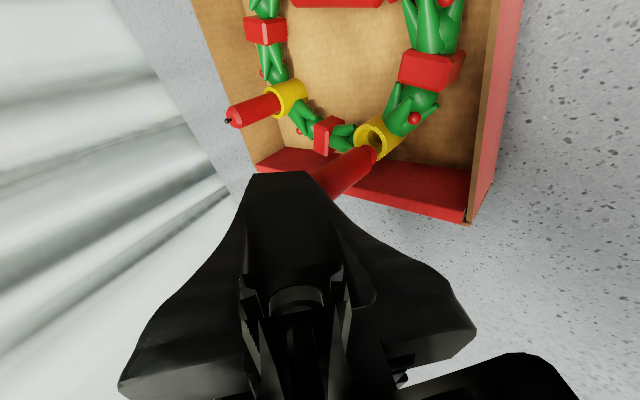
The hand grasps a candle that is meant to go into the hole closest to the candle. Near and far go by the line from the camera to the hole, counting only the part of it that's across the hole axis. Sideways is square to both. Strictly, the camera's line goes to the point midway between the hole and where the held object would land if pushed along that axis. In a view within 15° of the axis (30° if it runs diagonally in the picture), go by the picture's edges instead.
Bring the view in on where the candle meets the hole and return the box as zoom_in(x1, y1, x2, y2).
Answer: zoom_in(280, 80, 420, 220)
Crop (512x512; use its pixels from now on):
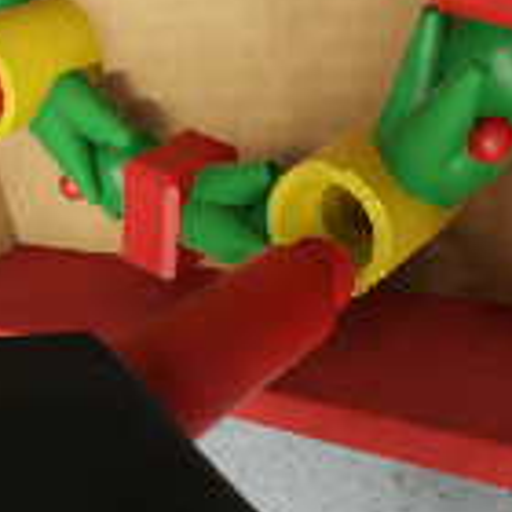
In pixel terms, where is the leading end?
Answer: [324, 271]
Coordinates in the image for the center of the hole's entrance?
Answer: [325, 232]
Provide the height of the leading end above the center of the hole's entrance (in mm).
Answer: 14.7 mm
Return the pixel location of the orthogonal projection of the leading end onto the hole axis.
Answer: [275, 268]
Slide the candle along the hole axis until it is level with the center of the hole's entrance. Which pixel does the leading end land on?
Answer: [373, 233]
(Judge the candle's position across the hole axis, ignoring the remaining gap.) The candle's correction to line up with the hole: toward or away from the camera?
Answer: Away
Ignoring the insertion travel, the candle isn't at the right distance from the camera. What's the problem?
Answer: It's too close to the camera.
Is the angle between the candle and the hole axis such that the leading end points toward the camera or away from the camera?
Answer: Away
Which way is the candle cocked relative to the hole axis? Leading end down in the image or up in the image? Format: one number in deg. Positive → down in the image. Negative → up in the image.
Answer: 1
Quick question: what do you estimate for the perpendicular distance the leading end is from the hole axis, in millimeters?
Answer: 9.1 mm
